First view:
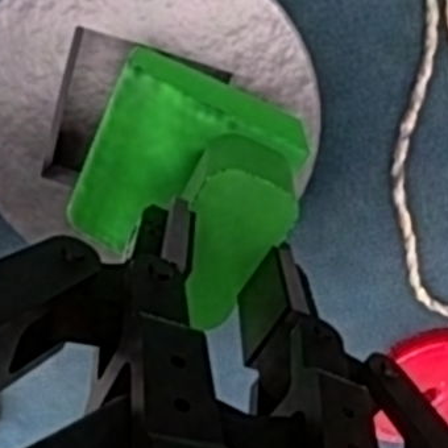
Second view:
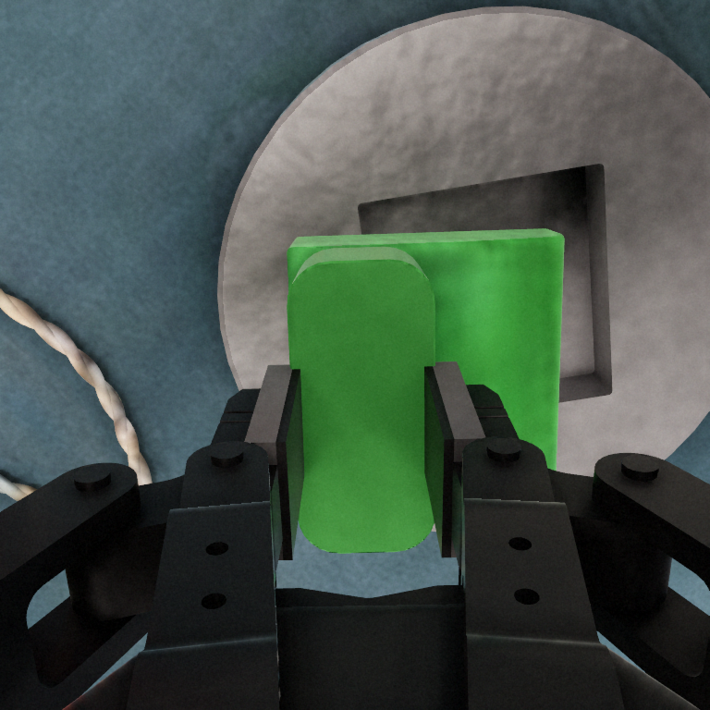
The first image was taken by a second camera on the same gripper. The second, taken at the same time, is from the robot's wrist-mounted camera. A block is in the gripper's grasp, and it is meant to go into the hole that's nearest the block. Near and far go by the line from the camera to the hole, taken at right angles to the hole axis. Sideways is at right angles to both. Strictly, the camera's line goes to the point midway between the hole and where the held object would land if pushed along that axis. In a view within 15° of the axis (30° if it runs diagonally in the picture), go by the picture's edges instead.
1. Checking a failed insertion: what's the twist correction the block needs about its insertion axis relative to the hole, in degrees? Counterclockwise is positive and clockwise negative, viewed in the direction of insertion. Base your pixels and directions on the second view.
7°

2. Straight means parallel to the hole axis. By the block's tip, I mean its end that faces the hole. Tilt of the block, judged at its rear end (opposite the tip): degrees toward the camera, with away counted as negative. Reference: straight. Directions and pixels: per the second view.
8°

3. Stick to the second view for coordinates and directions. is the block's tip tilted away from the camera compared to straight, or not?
yes

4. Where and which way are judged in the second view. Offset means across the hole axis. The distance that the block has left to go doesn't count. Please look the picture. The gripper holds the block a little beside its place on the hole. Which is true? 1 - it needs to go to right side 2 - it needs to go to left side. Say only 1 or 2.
1

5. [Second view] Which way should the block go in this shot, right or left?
It should go right.

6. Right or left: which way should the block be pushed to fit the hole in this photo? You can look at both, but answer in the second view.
It should be pushed to the right.
